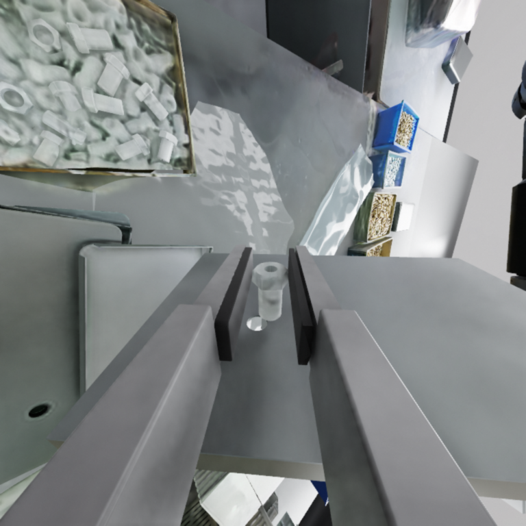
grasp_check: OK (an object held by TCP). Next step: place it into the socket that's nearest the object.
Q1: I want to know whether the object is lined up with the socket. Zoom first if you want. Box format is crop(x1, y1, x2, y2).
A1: crop(200, 240, 340, 380)
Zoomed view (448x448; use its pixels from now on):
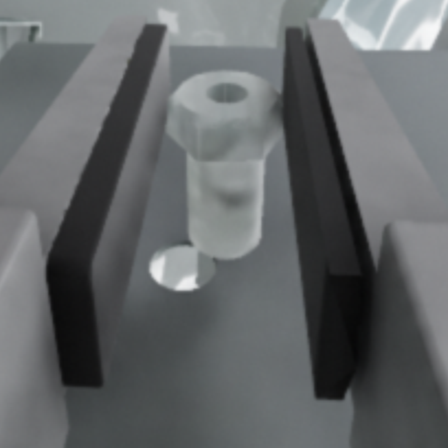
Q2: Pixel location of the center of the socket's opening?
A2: [183, 265]
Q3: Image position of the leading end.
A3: [224, 236]
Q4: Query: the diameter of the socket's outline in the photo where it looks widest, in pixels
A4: 67
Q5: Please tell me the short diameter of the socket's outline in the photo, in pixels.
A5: 49
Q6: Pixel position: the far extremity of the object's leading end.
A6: [223, 212]
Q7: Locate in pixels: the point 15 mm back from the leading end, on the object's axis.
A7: [225, 154]
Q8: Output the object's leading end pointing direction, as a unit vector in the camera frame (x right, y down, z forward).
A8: [0.00, 0.89, 0.45]
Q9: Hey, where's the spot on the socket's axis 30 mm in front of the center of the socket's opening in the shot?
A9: [178, 113]
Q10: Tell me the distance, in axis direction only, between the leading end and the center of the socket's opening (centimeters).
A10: 1.14
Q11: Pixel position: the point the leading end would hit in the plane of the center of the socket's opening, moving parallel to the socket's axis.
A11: [223, 290]
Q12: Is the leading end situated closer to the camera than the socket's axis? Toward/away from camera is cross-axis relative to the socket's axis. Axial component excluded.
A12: Yes
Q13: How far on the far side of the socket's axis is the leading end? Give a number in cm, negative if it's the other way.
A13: -0.56
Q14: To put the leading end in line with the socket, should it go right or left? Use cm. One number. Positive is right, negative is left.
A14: -0.67
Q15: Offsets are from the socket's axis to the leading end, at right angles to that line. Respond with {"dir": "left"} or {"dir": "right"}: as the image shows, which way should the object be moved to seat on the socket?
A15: {"dir": "left"}
